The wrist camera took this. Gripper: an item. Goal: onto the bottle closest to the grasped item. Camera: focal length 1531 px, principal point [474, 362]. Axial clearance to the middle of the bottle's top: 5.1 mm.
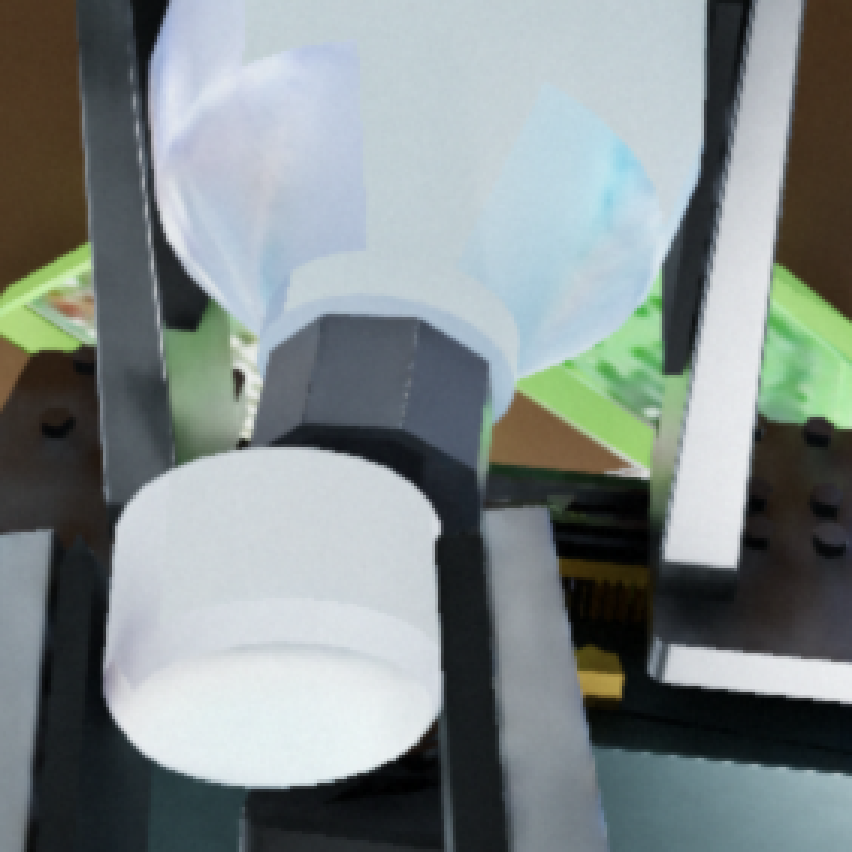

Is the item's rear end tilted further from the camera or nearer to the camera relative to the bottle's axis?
Nearer

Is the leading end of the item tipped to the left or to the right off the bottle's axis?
Left

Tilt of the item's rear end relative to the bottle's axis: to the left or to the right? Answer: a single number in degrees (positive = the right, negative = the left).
10

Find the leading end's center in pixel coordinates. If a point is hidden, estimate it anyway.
[280, 545]

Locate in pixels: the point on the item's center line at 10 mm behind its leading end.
[279, 677]

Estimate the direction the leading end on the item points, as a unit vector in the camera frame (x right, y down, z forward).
[-0.08, -0.76, 0.64]

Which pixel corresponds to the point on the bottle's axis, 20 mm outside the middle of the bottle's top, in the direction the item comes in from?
[317, 764]

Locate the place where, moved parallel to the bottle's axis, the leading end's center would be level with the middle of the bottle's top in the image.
[293, 481]
